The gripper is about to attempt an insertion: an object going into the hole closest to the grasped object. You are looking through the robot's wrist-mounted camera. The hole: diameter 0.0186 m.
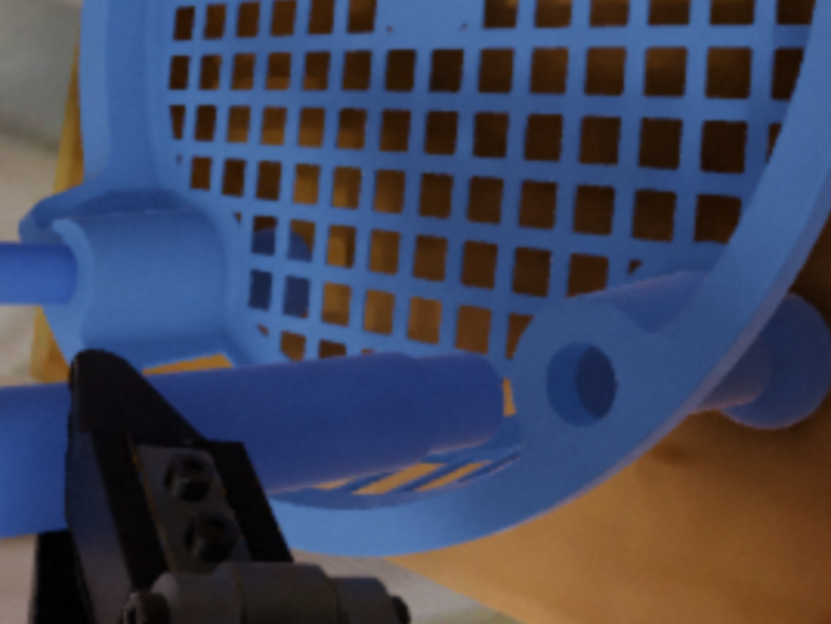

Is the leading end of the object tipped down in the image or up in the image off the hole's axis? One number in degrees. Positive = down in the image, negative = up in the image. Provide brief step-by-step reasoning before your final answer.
Leading end at [472, 398]
50 mm back along its center line: [263, 429]
If it were straight, that would be at [276, 418]
The difference has a component of 9.2 px down in the image
At about 6.19 px/mm, that's 9.2 / 6.19 = 1.5 mm
Its rear end leans asin(1.5 / 50) = 2° that way, so its leading end points up in the image
So: -2
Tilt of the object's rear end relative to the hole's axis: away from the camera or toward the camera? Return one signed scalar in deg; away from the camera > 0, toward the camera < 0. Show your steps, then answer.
Leading end at [472, 398]
50 mm back along its center line: [263, 429]
If it were straight, that would be at [276, 418]
The difference has a component of 14.9 px away from the camera
At about 4.12 px/mm, that's 14.9 / 4.12 = 3.6 mm
Its rear end leans asin(3.6 / 50) = 4° that way, so its leading end points toward the camera
So: 4
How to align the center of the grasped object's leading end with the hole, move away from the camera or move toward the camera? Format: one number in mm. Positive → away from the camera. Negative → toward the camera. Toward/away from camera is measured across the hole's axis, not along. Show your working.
Leading end at [472, 398], hole at [580, 384]
Gap along the axis ≈ 44.7 mm
Pushed straight in, it lands at [599, 382]
Its miss has a component of 19.3 px toward the camera
Scale that way ≈ 3.79 px/mm
Offset = 19.3 / 3.79 = 5.1 mm
So: 5.1
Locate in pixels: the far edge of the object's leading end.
[438, 401]
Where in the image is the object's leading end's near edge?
[507, 394]
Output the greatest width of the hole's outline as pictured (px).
84 px
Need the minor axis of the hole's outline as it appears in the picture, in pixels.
70 px
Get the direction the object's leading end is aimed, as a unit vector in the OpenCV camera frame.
[0.74, 0.01, 0.67]
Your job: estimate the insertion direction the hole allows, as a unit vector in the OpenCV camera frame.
[0.70, 0.05, 0.72]
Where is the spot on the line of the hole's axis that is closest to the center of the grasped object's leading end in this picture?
[451, 399]
